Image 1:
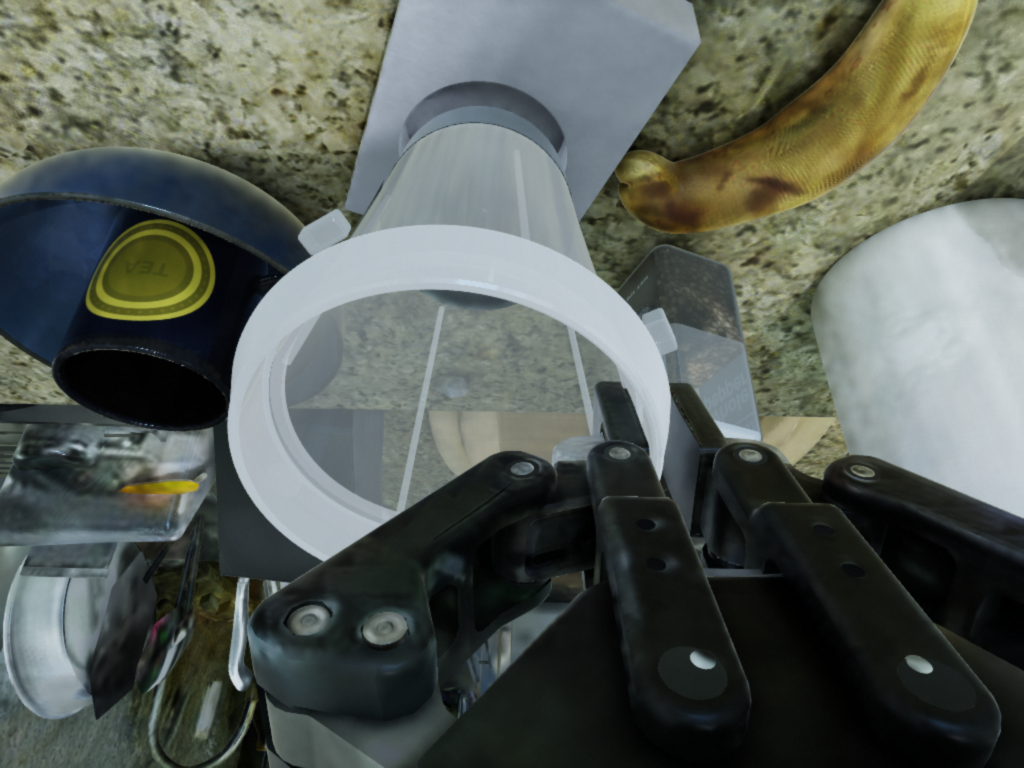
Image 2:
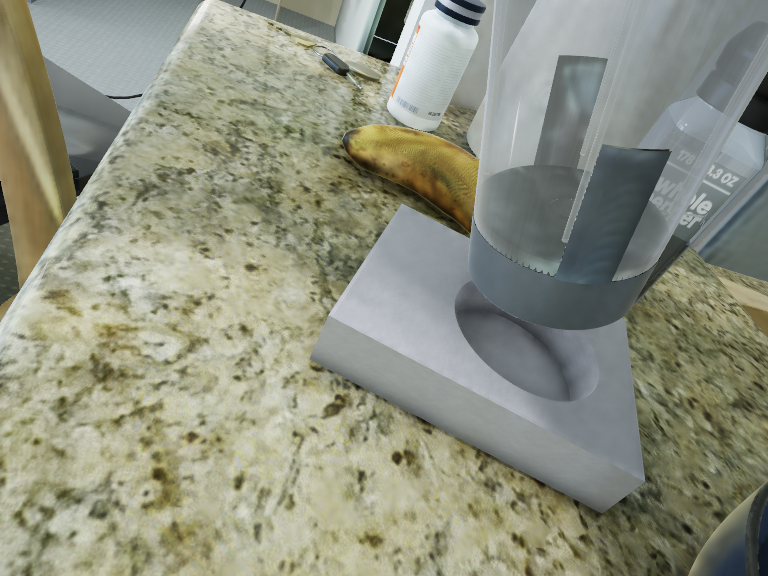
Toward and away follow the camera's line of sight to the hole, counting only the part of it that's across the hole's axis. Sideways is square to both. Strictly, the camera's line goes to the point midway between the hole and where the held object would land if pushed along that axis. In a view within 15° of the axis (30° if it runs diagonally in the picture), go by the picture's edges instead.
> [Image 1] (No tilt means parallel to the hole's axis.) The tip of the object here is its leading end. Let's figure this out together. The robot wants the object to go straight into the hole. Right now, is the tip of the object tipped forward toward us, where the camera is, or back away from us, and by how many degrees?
Back away from us, 19 degrees.
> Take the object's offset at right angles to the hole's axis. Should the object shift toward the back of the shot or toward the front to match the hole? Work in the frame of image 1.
Toward the back
